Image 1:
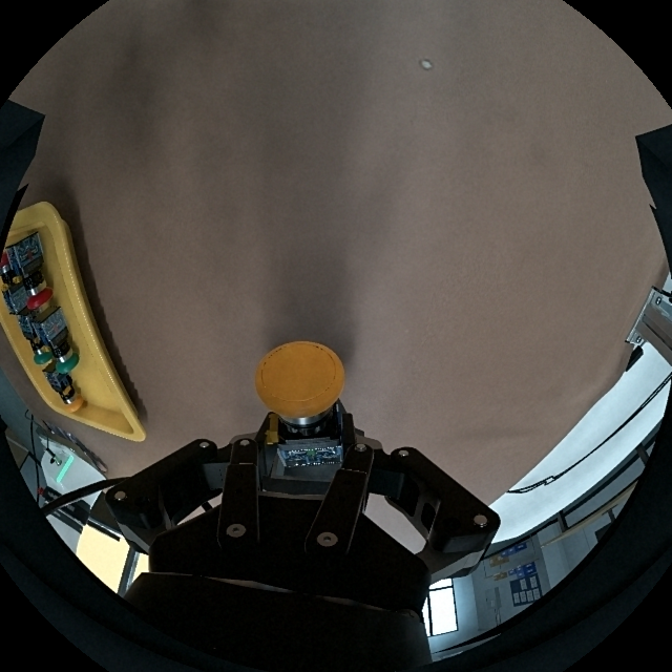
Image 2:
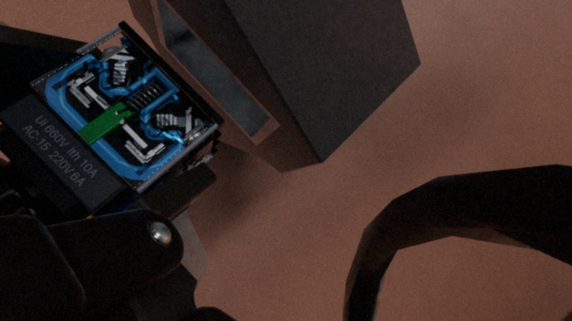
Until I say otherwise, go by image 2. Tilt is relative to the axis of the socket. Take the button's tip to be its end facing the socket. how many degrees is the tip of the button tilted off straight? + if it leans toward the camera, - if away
-8°
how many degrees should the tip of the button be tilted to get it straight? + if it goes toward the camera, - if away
+8°
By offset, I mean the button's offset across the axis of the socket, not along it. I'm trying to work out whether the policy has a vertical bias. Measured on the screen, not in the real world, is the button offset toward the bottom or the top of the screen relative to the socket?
Top
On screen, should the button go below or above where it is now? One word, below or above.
below
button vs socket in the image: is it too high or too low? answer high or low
high
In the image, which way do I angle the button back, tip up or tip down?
Tip up
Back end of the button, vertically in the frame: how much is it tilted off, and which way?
2°, up
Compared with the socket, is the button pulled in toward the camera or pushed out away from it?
Pushed out
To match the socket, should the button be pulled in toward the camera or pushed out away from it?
Pulled in
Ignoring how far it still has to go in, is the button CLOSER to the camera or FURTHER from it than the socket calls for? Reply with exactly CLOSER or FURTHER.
FURTHER
